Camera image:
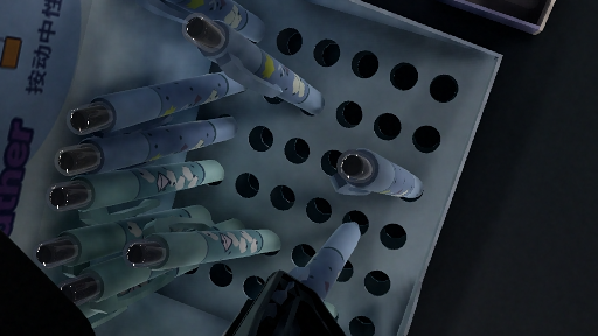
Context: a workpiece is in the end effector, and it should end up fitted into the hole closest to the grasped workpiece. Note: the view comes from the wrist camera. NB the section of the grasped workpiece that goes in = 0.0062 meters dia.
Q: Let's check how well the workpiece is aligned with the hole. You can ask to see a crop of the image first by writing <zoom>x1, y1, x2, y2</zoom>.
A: <zoom>280, 170, 400, 290</zoom>
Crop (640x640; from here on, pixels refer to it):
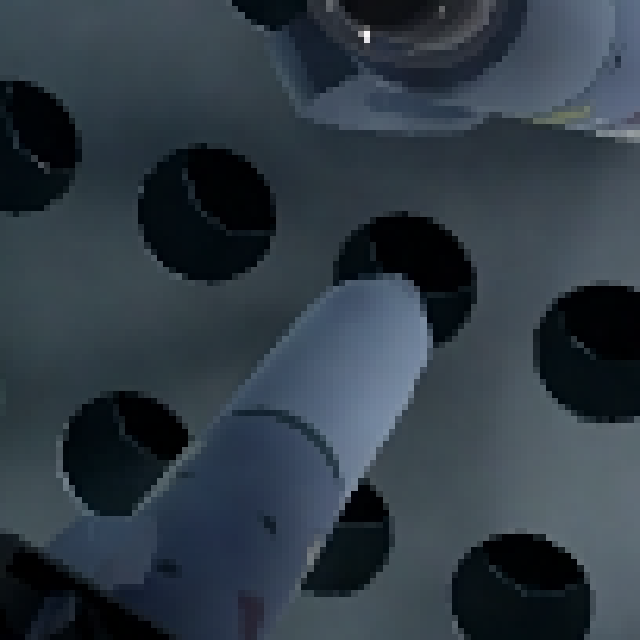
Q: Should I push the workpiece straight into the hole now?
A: Not yet. Tilt the workpiece's tail end 3.0° to the right and 2.0° toward the top of the picture, pivoting on its leading end. Then push it straight in.
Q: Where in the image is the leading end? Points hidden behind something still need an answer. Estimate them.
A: [403, 289]
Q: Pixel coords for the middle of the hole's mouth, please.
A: [403, 284]
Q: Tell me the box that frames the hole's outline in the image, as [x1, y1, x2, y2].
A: [332, 214, 475, 353]
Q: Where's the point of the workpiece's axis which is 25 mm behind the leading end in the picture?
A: [341, 376]
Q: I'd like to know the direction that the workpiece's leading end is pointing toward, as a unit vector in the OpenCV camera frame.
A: [0.27, -0.17, 0.95]
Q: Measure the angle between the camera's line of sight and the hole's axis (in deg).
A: 14.9
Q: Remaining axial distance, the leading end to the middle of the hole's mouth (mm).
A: Unclear from nearly end-on: probably 0 to 15 mm. A side view would help.
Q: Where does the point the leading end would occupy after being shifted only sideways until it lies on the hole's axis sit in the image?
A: [398, 292]
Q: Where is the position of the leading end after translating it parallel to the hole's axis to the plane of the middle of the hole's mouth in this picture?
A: [407, 281]
